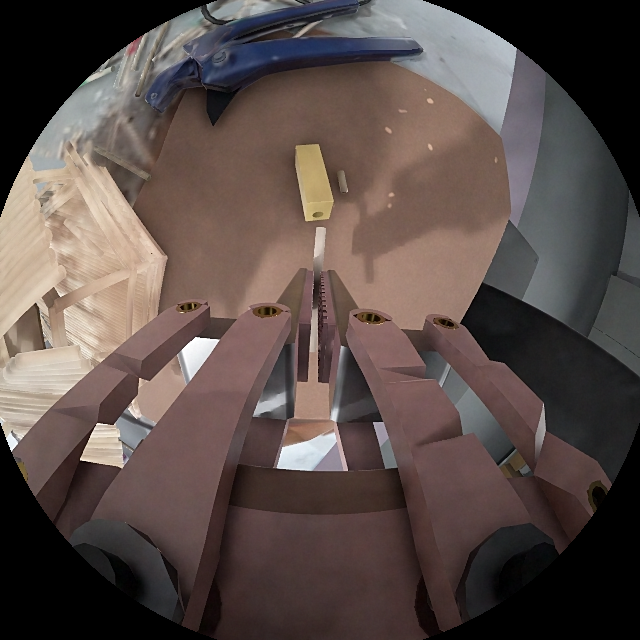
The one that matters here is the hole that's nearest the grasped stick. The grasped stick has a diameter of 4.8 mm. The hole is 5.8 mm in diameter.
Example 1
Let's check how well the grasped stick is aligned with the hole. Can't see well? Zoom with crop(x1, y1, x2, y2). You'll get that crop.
crop(270, 190, 370, 290)
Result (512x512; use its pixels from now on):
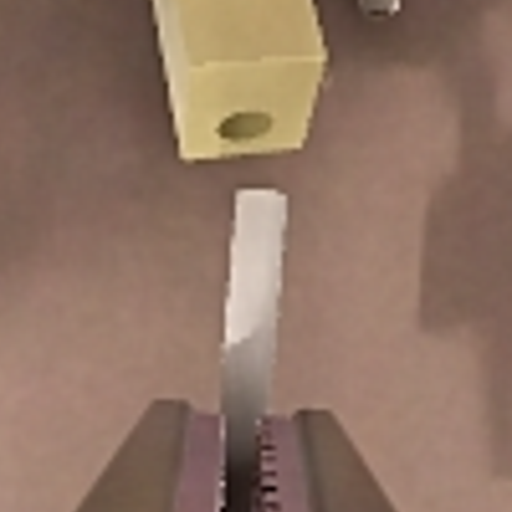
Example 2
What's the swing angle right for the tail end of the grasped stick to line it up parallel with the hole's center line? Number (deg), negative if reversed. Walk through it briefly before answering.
Leading end at (261, 195)
30 mm back along its center line: (237, 499)
If it were straight, that would be at (319, 488)
The difference has a component of 84.8 px left
At about 10.73 px/mm, that's 84.8 / 10.73 = 7.9 mm
Its tail end leans asin(7.9 / 30) = 15° that way, so its leading end points right
Answer: 15
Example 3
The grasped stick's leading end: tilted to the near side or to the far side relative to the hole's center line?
Near side
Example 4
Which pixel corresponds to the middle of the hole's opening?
(245, 126)
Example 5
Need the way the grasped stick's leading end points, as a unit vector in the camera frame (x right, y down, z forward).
[0.08, -0.99, -0.14]
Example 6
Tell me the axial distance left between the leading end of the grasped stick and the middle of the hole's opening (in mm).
8.1
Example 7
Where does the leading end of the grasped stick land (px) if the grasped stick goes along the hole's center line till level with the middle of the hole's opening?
(247, 126)
